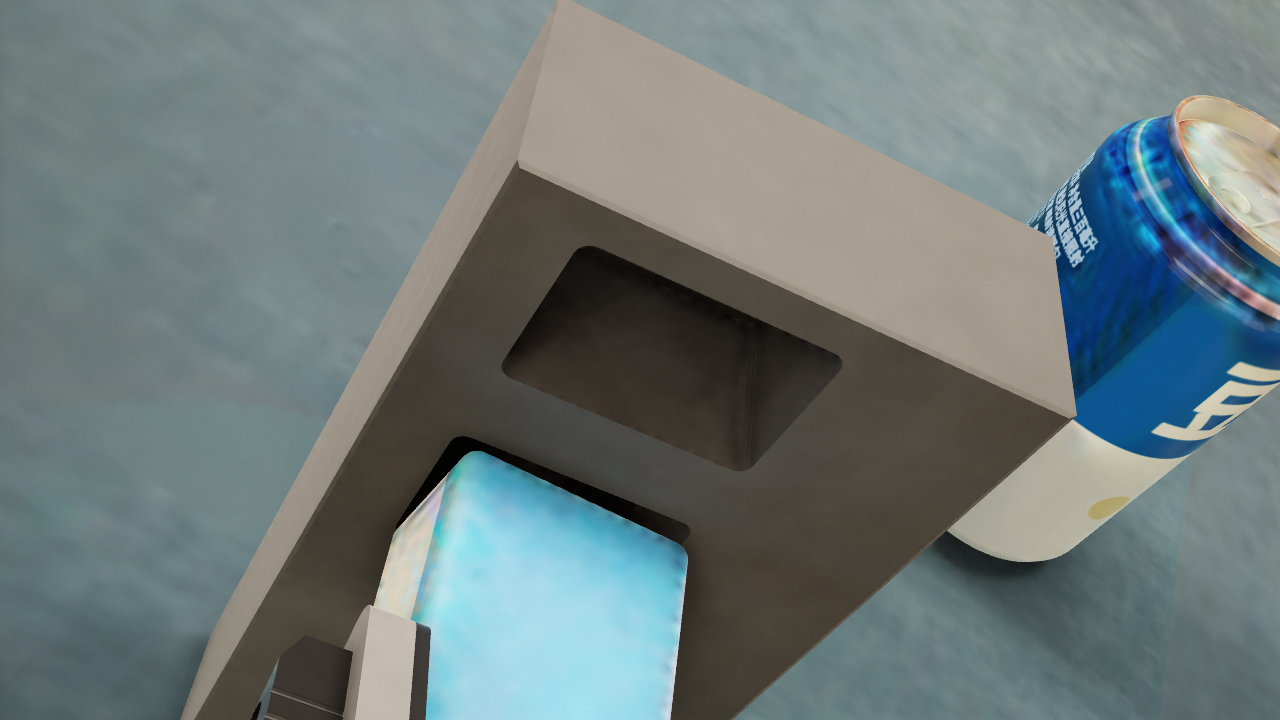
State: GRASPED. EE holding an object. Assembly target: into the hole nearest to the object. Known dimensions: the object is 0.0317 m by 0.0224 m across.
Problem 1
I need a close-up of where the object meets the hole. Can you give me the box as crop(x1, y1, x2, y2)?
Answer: crop(230, 100, 850, 720)
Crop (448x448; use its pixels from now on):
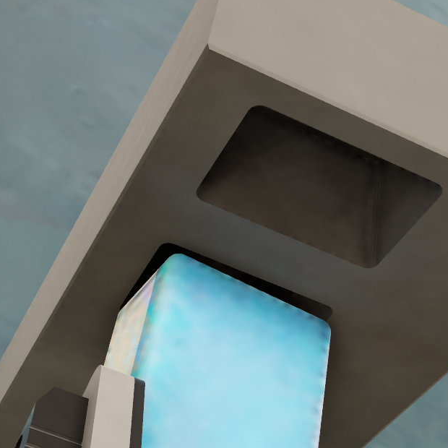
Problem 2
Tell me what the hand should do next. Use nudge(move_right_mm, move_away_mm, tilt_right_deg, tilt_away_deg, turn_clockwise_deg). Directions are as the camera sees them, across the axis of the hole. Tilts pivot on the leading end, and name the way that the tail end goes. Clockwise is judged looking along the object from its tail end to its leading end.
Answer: nudge(-0.3, 0.2, 0, -2, -5)
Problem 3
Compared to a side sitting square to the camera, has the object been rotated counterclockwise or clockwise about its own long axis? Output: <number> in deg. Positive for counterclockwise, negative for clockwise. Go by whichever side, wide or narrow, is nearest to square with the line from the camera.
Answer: -23
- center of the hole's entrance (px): [224, 310]
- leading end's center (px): [225, 314]
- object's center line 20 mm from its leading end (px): [205, 414]
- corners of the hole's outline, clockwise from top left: [163, 239], [336, 309], [278, 373], [116, 312]
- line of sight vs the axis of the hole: 53°
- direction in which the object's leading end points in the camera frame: [0.11, -0.73, 0.68]
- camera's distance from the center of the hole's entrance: 19.1 cm
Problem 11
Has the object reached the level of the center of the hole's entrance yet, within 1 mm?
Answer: yes
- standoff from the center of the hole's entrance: 0.9 mm
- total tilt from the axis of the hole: 2°
